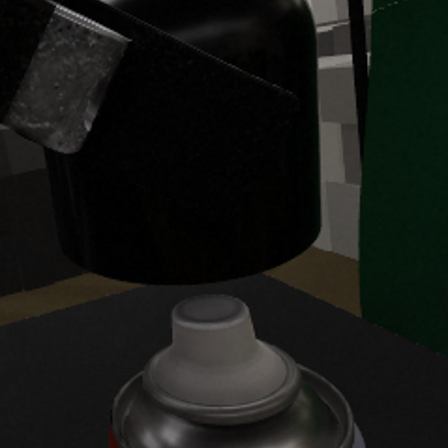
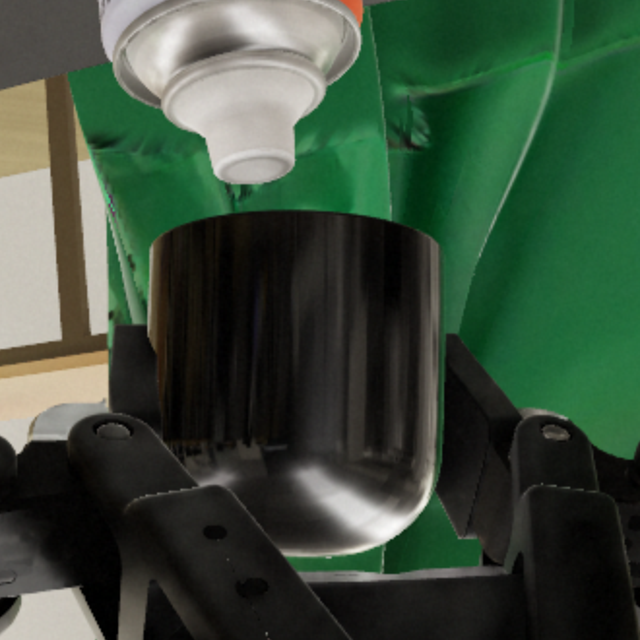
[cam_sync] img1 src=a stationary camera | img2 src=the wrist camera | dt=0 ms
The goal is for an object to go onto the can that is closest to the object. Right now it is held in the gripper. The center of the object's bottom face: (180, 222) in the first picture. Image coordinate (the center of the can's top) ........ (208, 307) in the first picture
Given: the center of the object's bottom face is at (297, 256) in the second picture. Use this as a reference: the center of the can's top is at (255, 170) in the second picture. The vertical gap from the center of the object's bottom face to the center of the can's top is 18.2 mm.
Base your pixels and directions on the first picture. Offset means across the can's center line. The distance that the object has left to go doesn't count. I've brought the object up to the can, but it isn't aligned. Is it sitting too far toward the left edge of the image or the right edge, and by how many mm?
The left edge, 3.1 mm
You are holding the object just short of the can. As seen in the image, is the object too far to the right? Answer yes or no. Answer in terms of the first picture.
No
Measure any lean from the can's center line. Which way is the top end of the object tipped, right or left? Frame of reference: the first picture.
It's tipped right.
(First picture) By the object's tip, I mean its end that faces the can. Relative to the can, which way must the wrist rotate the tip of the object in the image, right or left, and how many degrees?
Right, 3 degrees
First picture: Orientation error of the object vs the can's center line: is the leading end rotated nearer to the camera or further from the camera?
Further
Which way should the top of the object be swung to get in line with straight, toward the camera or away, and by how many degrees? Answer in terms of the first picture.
Away from the camera, 8°
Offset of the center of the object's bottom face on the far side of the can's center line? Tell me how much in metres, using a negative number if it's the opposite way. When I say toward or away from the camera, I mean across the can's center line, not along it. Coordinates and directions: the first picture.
0.0048
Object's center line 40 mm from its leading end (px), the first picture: (162, 33)
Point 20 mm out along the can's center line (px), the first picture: (195, 218)
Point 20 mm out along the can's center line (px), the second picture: (268, 272)
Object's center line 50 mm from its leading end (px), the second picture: (288, 538)
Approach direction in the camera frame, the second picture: [-0.08, -0.97, 0.24]
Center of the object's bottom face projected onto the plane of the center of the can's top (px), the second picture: (283, 164)
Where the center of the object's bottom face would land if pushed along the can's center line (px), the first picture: (192, 299)
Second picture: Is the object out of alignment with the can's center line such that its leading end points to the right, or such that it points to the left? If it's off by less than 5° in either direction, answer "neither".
Right
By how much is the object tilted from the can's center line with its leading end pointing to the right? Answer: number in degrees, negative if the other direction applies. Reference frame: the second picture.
8
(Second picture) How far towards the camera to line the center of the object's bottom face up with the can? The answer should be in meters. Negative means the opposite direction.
-0.0014
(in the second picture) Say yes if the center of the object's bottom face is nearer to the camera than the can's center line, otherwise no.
Yes
